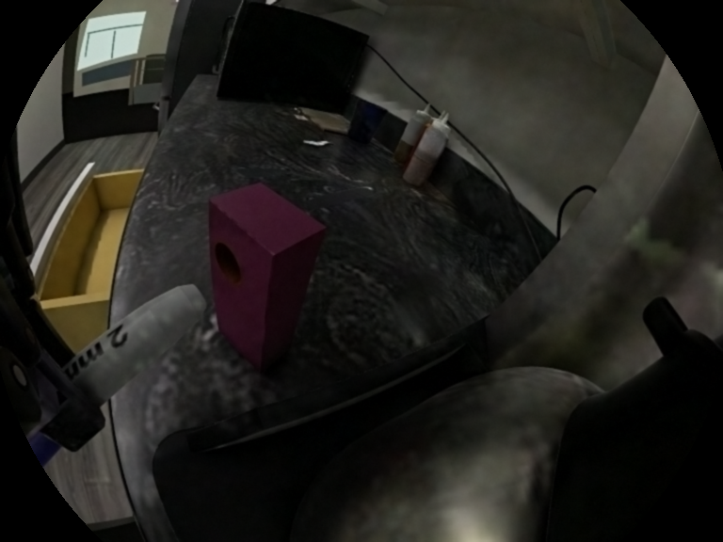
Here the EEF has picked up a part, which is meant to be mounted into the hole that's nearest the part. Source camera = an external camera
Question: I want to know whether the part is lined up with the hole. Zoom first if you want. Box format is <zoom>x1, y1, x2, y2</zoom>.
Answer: <zoom>80, 180, 330, 430</zoom>
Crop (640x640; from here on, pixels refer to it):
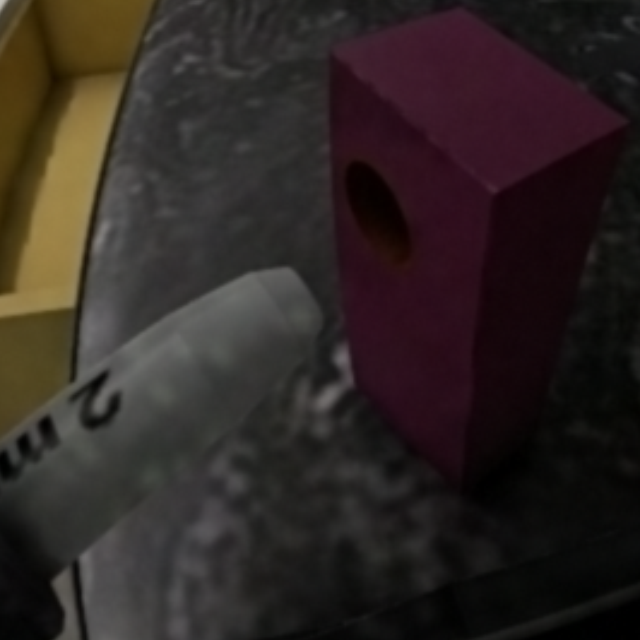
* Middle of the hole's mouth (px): (376, 213)
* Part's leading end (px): (305, 294)
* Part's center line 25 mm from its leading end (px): (179, 388)
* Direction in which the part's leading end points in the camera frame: [0.52, -0.50, 0.70]
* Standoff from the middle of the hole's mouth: 23 mm
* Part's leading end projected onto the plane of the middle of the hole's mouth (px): (417, 229)
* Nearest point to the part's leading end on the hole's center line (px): (272, 271)
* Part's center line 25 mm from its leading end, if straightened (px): (174, 379)

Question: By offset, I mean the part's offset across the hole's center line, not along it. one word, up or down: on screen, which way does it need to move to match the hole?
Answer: up

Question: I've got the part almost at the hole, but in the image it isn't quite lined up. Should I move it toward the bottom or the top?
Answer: top

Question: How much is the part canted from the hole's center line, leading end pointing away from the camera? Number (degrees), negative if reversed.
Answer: -3

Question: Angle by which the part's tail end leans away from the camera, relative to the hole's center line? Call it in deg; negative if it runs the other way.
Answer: 3

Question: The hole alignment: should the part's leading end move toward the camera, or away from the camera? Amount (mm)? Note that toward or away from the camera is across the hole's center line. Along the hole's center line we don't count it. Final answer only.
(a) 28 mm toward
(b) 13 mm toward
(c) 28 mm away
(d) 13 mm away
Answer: d

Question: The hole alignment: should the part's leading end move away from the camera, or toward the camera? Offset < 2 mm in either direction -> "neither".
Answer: Away
